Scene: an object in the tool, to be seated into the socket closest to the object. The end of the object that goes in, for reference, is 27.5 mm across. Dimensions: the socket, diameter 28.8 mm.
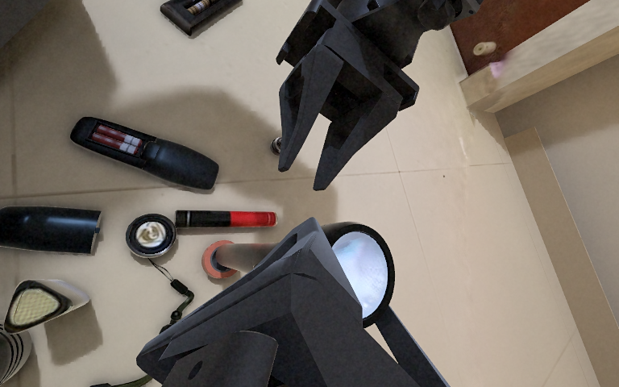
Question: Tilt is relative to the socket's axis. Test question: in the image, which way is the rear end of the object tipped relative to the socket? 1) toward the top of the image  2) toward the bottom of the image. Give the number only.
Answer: 2

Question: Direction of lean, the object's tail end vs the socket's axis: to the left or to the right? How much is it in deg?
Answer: Left, 1°

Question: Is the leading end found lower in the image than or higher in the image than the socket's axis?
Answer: Higher

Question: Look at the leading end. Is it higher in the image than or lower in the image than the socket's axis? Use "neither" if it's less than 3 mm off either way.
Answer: Higher

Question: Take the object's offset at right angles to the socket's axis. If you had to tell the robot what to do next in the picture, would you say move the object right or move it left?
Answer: I'd say move it left.

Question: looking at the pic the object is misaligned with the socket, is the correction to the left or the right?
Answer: to the left
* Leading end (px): (227, 254)
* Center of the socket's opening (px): (223, 258)
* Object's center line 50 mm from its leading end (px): (237, 256)
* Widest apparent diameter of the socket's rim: 24 px
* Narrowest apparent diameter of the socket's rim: 23 px
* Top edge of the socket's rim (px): (225, 247)
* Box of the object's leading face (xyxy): [215, 243, 238, 266]
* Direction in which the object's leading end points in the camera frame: [-0.51, 0.17, 0.85]

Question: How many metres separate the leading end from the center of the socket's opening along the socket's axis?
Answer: Hard to tell when looking along the axis: probably 0.0000 to 0.0190 m. A side view would help.
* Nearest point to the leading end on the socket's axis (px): (224, 258)
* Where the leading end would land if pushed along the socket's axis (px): (226, 255)
